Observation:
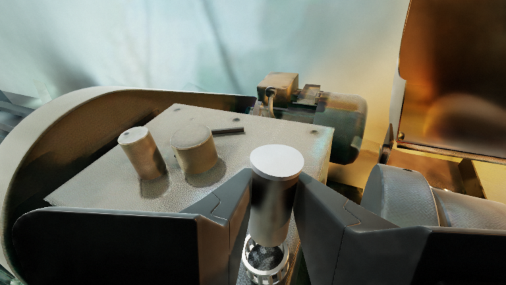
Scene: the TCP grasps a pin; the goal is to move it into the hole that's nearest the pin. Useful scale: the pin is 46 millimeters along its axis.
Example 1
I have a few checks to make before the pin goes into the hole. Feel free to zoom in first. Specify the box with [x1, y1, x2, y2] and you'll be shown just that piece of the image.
[120, 95, 310, 285]
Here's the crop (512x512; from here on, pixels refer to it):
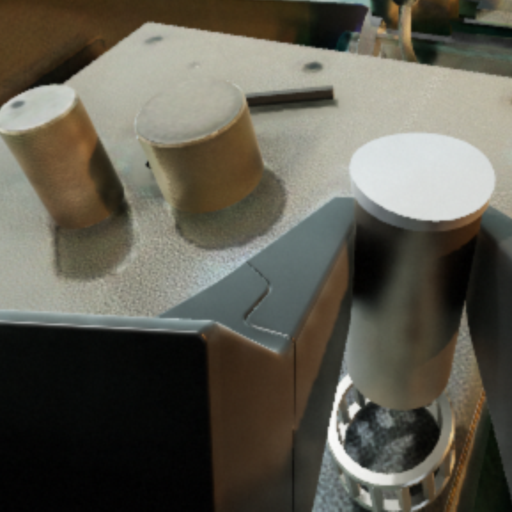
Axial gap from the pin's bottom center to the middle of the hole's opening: 7.5 mm
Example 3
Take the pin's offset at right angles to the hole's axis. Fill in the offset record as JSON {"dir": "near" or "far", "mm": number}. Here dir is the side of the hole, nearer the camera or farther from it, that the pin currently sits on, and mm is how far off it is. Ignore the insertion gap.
{"dir": "far", "mm": 6.1}
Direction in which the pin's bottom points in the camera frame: [-0.04, 0.84, 0.54]
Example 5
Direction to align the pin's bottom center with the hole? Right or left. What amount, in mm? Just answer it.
Left, 3.2 mm
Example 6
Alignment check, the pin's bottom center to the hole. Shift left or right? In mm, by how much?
Left, 3.2 mm
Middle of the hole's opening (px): x=388, y=416
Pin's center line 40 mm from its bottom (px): x=418, y=199
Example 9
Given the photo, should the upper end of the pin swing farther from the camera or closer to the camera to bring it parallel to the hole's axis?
Closer
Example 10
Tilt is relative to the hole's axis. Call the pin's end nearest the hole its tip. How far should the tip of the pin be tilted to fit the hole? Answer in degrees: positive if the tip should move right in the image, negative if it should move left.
+9°
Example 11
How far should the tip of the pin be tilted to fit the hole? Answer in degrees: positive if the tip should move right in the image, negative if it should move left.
+9°
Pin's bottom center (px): x=398, y=363
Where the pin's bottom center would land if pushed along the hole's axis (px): x=400, y=383
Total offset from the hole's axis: 6.9 mm
